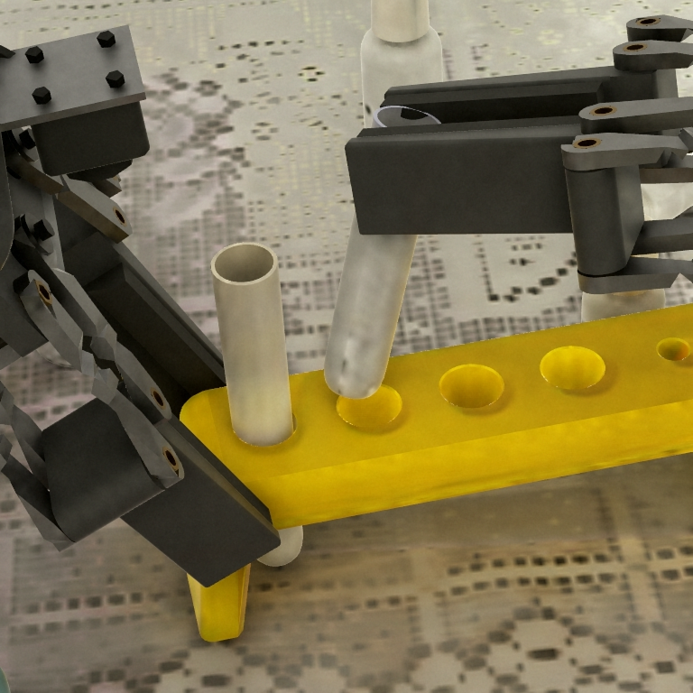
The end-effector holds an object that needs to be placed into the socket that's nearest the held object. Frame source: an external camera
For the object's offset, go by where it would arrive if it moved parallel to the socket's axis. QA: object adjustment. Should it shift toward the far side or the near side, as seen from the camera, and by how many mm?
Near side, 1 mm
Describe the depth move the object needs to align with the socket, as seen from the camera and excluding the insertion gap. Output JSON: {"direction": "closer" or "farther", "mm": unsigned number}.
{"direction": "closer", "mm": 1}
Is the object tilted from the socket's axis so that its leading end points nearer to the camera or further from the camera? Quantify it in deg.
nearer, 10.6°
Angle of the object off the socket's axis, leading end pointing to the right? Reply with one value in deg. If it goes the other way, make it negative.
-13.5
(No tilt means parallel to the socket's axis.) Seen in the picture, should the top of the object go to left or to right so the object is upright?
left
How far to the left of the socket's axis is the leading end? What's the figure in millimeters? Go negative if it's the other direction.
5
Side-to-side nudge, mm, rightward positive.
5 mm
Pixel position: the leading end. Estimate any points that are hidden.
(350, 388)
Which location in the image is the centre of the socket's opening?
(369, 404)
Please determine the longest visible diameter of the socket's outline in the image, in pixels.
62 px
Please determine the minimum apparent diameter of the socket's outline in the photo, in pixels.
42 px
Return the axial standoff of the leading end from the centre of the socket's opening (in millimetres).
5 mm
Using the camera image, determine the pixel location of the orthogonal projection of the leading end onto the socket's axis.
(368, 390)
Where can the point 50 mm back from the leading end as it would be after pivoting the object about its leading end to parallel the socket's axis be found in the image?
(340, 235)
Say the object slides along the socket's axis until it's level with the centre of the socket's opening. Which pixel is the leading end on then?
(351, 403)
